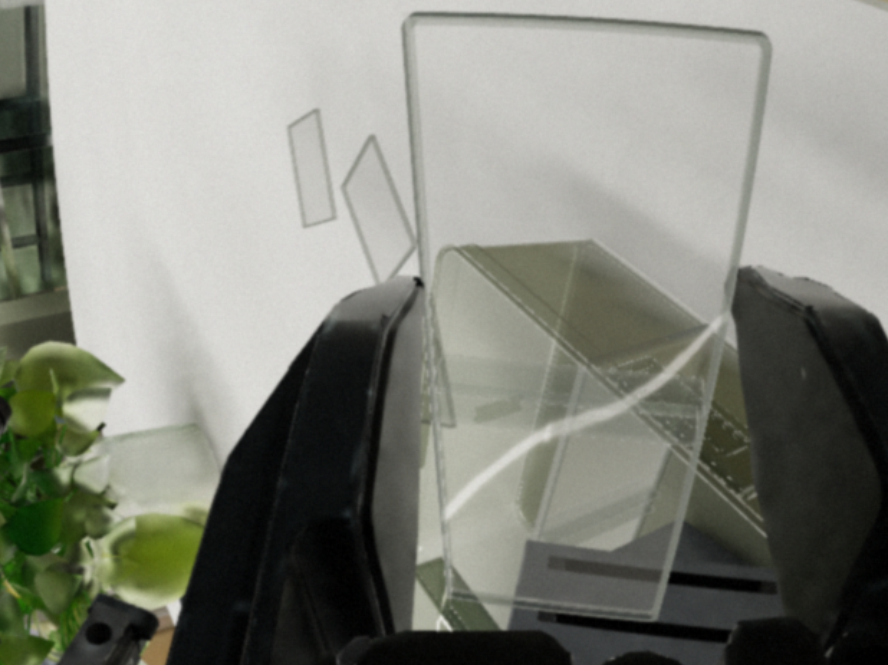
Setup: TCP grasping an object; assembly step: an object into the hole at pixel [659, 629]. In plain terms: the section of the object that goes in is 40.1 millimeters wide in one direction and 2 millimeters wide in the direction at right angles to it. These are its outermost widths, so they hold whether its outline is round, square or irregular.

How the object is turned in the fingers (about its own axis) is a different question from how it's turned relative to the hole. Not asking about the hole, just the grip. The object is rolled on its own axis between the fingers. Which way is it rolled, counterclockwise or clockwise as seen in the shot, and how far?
Clockwise, 9°
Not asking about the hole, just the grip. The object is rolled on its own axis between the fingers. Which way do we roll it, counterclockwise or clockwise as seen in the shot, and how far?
Counterclockwise, 9°
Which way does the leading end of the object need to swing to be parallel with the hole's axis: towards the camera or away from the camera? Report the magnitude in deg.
Away, 1 degree
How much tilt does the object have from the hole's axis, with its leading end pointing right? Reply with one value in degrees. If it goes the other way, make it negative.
0
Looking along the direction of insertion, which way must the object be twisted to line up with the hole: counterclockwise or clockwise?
clockwise
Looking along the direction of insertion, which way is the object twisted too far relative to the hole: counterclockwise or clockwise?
counterclockwise
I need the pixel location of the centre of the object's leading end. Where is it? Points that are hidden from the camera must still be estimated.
(551, 607)
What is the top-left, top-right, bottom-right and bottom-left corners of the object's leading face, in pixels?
(448, 590), (656, 614), (656, 623), (446, 598)
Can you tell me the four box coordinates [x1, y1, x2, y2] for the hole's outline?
[554, 610, 761, 645]
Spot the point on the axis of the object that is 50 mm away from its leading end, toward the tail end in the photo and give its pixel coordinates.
(566, 422)
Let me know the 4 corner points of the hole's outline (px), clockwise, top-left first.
(556, 610), (761, 633), (760, 645), (554, 622)
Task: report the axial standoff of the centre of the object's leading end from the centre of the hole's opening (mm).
5.0 mm
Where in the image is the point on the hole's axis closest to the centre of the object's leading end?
(663, 616)
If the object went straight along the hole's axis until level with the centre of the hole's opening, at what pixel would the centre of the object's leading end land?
(550, 621)
